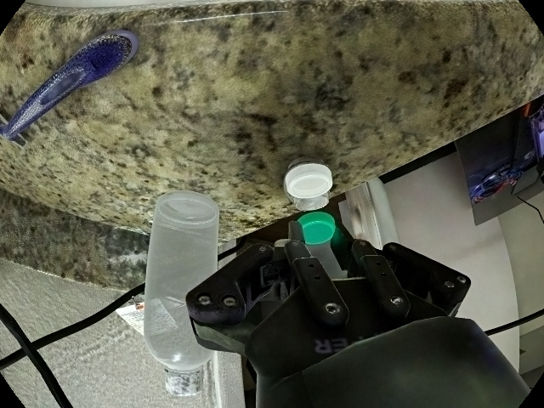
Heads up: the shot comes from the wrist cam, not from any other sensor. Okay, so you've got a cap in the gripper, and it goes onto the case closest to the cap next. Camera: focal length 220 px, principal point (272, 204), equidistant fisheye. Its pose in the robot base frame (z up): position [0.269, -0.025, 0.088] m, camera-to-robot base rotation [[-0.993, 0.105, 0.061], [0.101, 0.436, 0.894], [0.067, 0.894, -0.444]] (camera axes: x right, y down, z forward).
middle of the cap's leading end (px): (315, 224)
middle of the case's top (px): (311, 203)
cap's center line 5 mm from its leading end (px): (315, 230)
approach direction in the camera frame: [-0.07, -0.89, 0.44]
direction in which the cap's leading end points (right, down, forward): [0.01, -0.72, 0.70]
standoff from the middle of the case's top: 16.7 mm
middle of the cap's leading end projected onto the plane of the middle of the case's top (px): (312, 205)
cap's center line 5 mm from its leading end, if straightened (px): (316, 230)

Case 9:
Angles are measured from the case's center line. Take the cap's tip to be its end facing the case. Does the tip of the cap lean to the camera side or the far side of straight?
It leans to the far side, by 18°.

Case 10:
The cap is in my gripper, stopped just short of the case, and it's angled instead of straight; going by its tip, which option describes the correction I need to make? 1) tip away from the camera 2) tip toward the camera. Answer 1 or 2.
2

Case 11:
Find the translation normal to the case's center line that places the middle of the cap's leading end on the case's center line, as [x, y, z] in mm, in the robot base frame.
[0.5, -3.8, 0.0]

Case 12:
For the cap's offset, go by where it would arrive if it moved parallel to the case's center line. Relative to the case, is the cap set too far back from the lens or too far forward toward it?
Too far back from the lens, 3.8 mm.

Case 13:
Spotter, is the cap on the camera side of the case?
No

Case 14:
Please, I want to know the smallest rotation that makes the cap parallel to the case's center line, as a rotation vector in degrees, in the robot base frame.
[-18, -2, 0]

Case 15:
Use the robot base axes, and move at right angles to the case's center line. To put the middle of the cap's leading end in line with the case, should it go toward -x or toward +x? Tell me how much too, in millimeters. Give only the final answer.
+x, 0.5 mm

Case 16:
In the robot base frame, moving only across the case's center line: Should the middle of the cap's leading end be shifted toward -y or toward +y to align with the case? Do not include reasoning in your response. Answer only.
-y

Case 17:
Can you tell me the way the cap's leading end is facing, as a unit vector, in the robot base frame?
[-0.04, 0.31, -0.95]
